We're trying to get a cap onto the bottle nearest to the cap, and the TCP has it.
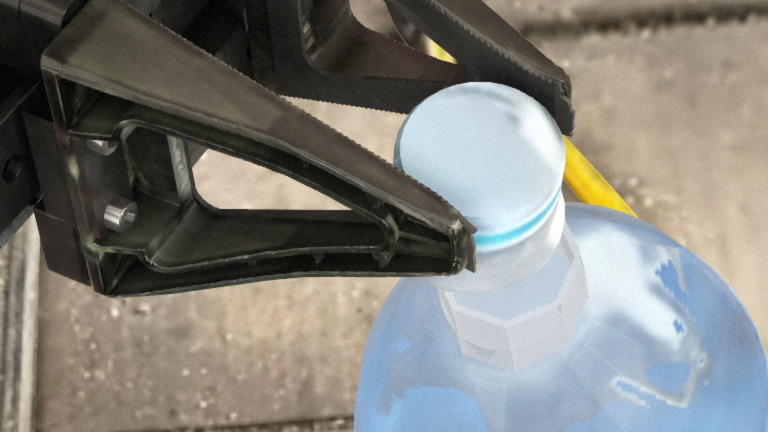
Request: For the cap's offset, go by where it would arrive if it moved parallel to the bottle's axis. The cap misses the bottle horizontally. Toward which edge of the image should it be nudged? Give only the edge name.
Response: right
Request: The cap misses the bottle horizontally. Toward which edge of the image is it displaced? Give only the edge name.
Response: left
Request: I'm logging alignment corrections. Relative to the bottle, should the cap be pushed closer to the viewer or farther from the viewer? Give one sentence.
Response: It should be pushed closer to the viewer.
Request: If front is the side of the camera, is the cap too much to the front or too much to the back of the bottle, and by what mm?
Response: Too much to the back, 4.1 mm.
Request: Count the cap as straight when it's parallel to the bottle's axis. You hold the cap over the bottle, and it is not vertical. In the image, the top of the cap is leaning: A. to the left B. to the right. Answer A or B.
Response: B
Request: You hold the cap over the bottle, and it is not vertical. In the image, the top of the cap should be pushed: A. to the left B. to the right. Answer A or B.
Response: A
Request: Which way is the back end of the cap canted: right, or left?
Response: It's canted right.
